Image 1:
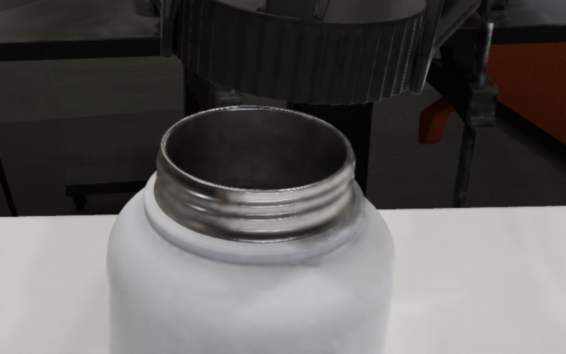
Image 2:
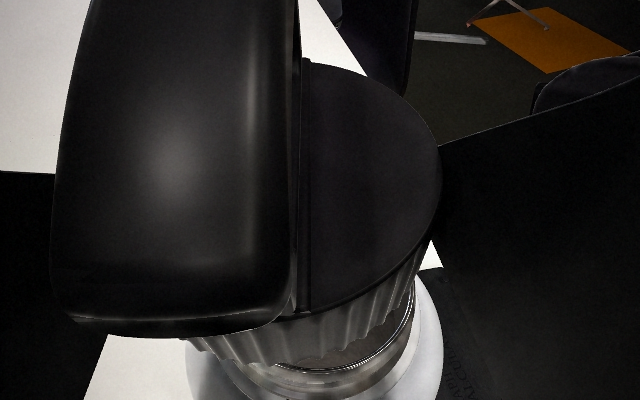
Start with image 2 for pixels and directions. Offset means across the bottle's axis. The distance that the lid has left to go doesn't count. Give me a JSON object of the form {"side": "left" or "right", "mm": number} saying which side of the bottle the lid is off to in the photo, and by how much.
{"side": "left", "mm": 9.6}

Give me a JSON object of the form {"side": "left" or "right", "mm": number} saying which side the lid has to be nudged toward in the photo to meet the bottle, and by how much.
{"side": "right", "mm": 9.6}

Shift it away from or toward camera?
Away

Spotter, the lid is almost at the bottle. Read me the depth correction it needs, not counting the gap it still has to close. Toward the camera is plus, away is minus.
-1.8 mm

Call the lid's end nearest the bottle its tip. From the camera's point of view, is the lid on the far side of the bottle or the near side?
The near side

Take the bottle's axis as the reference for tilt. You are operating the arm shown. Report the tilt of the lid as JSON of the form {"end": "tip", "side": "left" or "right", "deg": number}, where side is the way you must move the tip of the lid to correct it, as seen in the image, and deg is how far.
{"end": "tip", "side": "left", "deg": 4}

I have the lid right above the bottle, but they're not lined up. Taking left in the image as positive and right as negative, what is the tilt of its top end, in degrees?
4°

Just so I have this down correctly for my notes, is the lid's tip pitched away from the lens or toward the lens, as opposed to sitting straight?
Away

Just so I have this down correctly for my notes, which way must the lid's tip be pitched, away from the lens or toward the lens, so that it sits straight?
Toward

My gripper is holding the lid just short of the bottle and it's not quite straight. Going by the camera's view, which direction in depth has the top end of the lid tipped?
Toward the camera
